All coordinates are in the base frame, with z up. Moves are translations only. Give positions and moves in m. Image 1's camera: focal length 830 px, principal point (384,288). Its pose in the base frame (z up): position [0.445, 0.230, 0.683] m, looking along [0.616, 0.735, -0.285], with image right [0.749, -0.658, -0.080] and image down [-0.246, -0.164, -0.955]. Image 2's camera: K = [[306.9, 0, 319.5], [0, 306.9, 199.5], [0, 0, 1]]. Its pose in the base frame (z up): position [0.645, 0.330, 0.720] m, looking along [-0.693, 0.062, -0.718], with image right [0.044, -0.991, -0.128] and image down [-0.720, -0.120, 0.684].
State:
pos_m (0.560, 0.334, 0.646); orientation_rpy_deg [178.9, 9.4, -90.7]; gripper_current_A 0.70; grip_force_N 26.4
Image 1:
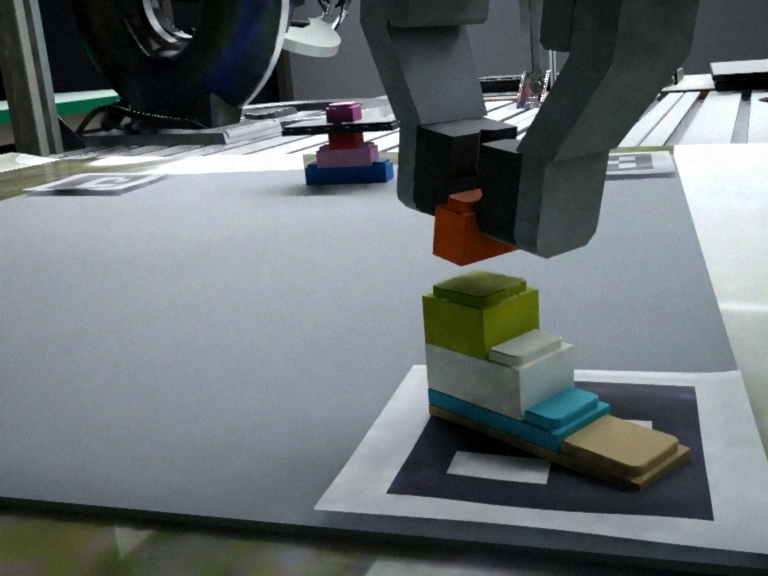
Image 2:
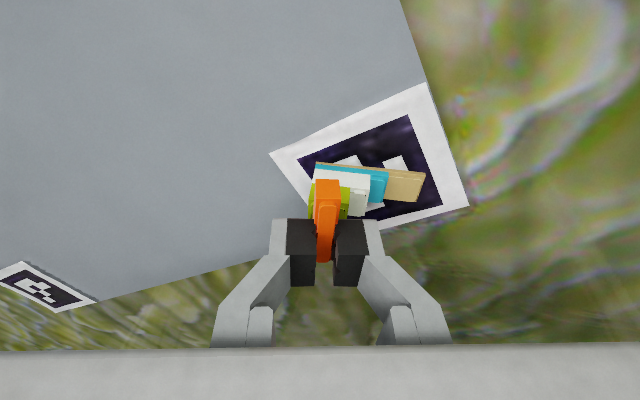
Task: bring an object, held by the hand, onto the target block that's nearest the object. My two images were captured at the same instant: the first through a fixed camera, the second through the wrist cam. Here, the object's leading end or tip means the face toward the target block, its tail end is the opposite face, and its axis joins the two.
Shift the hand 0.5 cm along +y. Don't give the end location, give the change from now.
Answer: (0.000, 0.005, 0.000)
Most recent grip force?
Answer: 26.4 N
